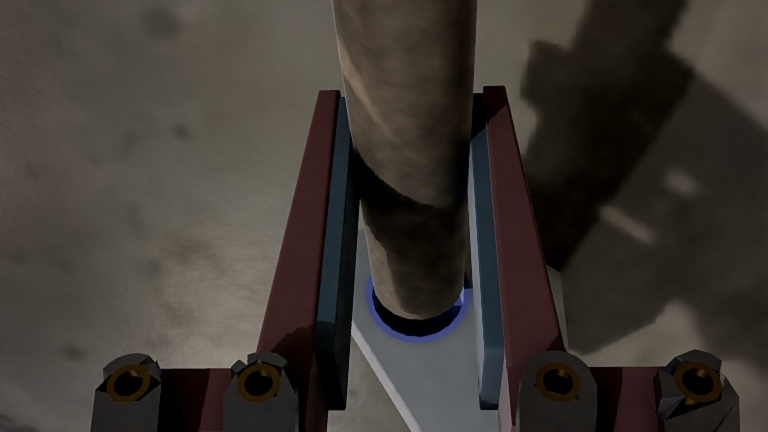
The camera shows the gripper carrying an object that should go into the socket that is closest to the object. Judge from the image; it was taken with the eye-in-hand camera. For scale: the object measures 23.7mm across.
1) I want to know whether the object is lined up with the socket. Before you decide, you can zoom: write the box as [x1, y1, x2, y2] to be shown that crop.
[230, 42, 620, 432]
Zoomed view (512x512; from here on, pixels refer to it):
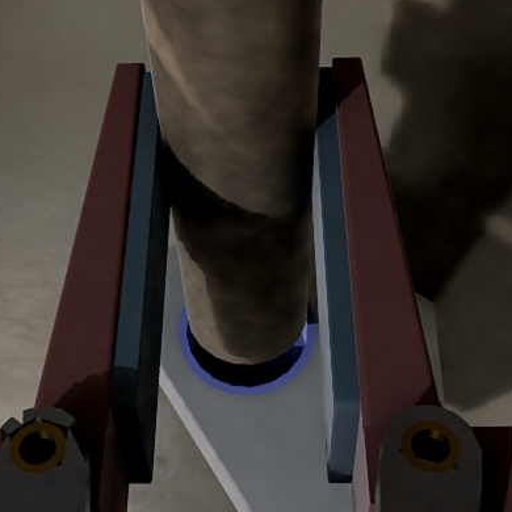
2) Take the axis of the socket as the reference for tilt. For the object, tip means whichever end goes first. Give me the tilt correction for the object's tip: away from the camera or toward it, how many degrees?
Away from the camera, 6°
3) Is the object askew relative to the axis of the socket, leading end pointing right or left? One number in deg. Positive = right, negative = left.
-1
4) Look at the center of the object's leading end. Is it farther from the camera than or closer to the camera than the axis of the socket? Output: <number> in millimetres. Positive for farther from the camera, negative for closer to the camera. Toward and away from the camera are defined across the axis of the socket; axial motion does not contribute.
-1.8
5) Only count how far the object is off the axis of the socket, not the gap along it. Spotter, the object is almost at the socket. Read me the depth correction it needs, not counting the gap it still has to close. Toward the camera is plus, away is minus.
-1.8 mm
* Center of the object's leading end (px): [247, 313]
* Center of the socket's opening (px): [246, 328]
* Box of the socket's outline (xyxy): [187, 273, 306, 386]
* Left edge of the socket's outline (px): [186, 334]
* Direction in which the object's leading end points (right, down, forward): [0.06, 0.52, 0.85]
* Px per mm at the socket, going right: 4.7
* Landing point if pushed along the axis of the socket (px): [249, 336]
